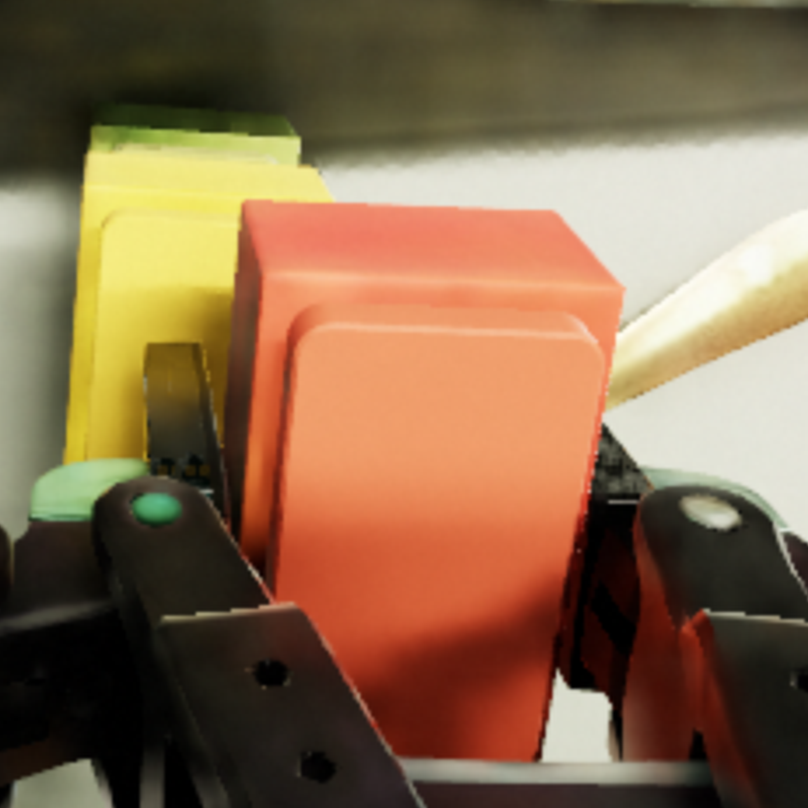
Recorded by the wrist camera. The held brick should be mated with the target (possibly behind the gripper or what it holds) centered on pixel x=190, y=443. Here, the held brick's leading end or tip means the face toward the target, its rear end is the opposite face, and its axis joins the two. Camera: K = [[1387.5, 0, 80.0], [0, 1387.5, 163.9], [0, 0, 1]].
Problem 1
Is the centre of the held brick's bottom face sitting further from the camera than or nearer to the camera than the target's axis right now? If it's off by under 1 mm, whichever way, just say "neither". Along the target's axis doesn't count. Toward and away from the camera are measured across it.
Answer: nearer

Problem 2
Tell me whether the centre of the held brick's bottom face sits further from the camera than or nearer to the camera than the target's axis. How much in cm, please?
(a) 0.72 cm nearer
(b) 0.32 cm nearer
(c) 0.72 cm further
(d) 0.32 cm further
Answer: b

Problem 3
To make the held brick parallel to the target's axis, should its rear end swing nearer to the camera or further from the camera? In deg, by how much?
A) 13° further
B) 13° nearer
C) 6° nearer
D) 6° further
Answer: C

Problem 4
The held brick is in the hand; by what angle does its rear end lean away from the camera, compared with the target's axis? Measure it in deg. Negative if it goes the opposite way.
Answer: 6
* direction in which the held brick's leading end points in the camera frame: [0.02, -0.33, 0.95]
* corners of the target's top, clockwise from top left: x=99, y=212, x=323, y=228, x=275, y=658, x=68, y=641

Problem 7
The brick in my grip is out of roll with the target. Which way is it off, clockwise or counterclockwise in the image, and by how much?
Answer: Counterclockwise, by 2°.

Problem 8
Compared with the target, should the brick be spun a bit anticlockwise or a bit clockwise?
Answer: clockwise
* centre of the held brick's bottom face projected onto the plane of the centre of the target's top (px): x=333, y=389
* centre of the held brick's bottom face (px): x=367, y=479

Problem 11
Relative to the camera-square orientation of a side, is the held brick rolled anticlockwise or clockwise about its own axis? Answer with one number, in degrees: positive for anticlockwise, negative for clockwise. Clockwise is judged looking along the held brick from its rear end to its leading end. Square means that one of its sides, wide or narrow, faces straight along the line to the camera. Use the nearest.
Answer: -22
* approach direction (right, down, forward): [0.03, -0.23, 0.97]
